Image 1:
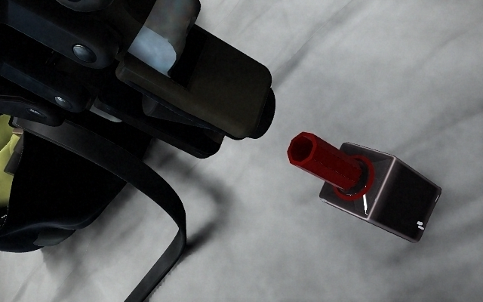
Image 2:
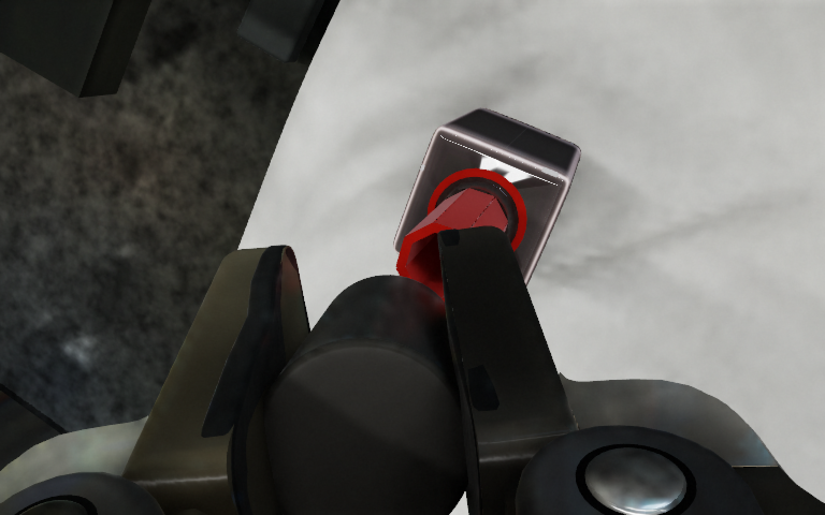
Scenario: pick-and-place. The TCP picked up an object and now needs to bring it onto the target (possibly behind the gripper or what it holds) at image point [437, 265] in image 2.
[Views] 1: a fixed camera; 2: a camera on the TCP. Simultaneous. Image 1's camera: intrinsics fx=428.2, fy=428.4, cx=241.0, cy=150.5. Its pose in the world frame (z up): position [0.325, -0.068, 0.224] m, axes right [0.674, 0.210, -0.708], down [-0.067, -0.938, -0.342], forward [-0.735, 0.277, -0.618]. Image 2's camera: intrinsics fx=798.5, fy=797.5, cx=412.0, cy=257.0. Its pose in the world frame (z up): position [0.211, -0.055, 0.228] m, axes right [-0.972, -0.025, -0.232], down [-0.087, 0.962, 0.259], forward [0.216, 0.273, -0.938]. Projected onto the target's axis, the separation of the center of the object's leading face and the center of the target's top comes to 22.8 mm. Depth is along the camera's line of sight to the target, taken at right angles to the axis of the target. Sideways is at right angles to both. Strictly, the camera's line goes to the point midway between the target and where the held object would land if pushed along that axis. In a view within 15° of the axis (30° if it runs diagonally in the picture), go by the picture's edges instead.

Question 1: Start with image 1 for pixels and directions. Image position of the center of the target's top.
[301, 148]
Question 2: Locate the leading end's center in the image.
[260, 112]
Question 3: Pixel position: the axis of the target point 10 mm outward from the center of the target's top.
[282, 138]
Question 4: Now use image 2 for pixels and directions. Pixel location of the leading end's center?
[388, 344]
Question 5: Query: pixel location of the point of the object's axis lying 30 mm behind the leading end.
[369, 427]
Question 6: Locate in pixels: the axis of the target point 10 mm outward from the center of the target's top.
[422, 286]
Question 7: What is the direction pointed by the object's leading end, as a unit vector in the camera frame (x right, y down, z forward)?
[0.02, -0.12, 0.99]
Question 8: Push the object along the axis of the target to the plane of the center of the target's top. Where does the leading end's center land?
[429, 287]
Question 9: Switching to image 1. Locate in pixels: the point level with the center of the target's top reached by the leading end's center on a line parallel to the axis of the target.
[305, 138]
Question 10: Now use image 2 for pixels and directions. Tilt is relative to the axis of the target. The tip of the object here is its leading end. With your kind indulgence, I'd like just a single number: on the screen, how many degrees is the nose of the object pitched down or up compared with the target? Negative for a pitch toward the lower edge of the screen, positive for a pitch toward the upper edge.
-9°
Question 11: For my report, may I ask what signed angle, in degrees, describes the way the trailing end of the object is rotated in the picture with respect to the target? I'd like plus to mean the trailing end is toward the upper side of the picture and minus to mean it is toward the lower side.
+9°
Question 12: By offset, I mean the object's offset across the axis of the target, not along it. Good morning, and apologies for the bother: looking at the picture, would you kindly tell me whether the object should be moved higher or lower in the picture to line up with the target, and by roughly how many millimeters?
Higher, by 3.4 mm
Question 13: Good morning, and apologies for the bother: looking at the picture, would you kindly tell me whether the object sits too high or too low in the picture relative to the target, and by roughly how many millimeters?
Too low, by 3.4 mm
